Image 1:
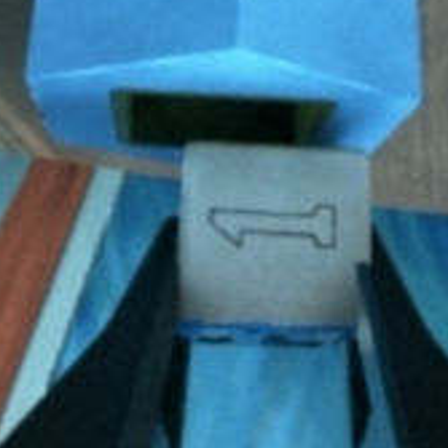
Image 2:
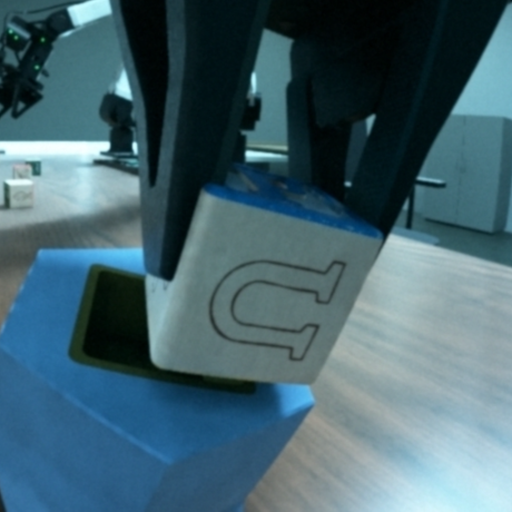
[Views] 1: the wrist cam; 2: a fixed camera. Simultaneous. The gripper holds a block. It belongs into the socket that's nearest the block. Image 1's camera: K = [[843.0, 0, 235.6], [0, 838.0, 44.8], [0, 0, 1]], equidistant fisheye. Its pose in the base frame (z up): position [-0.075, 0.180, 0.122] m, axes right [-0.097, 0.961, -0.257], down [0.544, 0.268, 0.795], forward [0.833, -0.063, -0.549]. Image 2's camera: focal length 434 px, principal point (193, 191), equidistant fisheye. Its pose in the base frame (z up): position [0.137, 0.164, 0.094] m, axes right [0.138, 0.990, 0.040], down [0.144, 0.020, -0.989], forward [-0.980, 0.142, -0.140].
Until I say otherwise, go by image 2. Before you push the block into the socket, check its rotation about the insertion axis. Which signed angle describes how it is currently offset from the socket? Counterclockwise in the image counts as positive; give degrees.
+1.9°
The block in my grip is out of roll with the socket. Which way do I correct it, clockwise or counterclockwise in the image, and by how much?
Clockwise, by 1.9°.
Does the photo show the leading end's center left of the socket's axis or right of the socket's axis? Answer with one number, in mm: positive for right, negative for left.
12
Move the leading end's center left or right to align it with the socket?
Left
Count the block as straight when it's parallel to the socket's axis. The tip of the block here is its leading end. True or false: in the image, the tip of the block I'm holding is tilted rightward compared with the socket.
True
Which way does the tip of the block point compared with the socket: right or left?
Right
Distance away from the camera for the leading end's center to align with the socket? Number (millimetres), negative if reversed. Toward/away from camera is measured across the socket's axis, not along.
4
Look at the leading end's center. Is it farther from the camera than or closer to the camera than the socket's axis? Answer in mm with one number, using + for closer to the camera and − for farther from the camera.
4
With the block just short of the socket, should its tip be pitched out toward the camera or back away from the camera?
Back away from the camera
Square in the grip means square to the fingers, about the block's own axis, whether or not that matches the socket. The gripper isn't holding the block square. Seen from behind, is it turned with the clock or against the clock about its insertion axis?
It's turned with the clock.
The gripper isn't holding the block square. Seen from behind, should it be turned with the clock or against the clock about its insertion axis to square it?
It should be turned against the clock.
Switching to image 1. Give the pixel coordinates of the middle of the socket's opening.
(217, 125)
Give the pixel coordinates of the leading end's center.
(269, 170)
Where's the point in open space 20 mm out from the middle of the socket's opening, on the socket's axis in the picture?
(213, 240)
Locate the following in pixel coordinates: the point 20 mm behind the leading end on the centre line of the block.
(267, 279)
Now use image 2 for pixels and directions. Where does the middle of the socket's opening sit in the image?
(163, 322)
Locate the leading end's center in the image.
(222, 332)
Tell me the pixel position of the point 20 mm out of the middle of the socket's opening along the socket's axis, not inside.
(192, 241)
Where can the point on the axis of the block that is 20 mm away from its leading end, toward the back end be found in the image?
(257, 240)
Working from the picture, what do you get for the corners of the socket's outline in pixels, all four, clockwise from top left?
(99, 268), (222, 297), (245, 386), (80, 355)
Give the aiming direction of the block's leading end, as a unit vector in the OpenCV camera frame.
[-0.29, 0.93, 0.23]
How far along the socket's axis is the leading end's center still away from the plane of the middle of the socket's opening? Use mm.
6 mm
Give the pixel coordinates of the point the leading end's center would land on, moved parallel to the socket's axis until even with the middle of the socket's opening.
(212, 353)
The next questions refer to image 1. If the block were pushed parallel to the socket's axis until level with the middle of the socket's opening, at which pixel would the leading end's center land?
(270, 139)
